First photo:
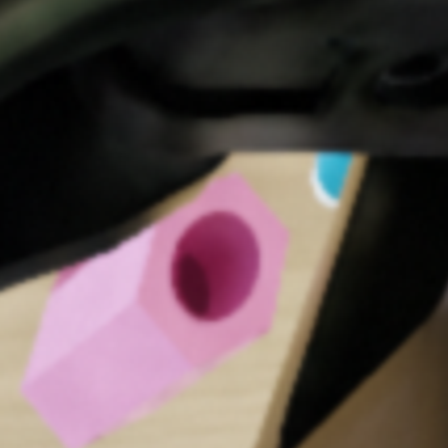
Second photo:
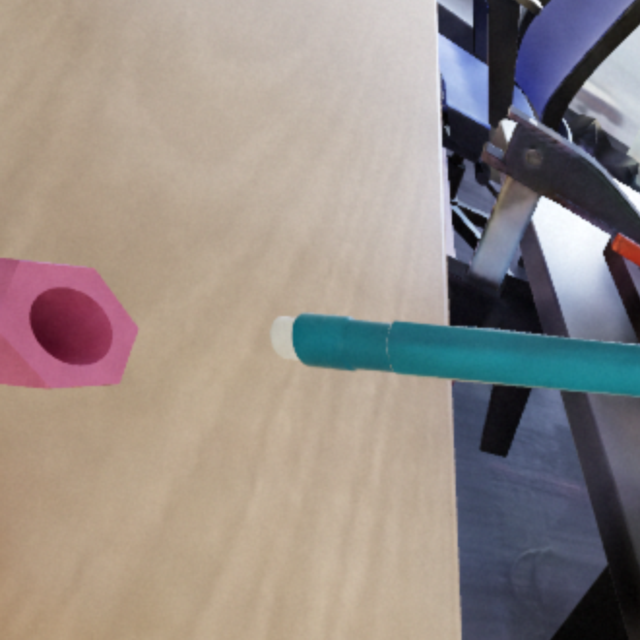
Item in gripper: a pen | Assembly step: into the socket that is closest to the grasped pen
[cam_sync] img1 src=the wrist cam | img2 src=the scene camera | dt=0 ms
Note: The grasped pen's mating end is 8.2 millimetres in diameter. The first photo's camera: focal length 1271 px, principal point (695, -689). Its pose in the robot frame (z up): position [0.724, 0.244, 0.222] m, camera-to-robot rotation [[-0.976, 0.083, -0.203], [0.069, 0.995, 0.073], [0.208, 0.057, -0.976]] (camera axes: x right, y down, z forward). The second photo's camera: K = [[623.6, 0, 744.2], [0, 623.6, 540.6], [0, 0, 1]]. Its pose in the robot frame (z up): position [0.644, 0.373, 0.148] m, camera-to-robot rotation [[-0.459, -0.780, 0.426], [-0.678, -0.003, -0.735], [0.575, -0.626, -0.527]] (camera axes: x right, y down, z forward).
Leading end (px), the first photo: (337, 179)
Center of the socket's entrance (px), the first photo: (216, 264)
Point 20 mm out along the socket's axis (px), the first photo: (288, 209)
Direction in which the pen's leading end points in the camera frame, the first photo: [-0.50, 0.76, 0.42]
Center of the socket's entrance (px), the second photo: (73, 327)
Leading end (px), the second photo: (281, 337)
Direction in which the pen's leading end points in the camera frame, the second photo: [-0.99, -0.07, -0.11]
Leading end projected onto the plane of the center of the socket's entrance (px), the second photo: (69, 316)
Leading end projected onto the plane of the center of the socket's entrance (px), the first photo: (208, 277)
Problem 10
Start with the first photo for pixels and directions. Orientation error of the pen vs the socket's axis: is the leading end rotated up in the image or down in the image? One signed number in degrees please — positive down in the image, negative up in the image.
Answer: 4
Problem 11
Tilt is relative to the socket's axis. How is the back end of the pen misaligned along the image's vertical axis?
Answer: Tilted up
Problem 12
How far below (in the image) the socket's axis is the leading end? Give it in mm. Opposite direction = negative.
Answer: 1.5
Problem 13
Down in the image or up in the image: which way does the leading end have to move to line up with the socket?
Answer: Up
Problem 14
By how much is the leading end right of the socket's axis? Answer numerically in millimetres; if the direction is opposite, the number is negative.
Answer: -0.6
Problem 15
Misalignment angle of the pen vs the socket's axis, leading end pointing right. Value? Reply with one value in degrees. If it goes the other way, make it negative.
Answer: 7
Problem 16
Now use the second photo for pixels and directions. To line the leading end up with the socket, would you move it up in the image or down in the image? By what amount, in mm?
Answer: 1.5 mm down
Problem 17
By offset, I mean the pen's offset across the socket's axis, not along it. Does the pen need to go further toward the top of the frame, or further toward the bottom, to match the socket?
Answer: Further toward the bottom
